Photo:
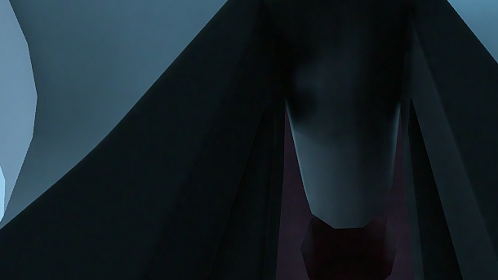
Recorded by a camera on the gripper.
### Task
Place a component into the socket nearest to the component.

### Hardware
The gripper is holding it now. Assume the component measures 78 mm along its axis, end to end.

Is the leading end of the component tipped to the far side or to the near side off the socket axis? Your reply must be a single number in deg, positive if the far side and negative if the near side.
0
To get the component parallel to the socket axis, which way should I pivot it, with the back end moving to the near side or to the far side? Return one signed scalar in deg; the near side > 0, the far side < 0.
0
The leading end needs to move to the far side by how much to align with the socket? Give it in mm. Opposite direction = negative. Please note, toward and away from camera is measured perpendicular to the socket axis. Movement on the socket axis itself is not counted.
-3
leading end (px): (348, 186)
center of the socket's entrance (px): (349, 246)
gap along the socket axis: 24 mm
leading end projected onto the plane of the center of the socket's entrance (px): (348, 230)
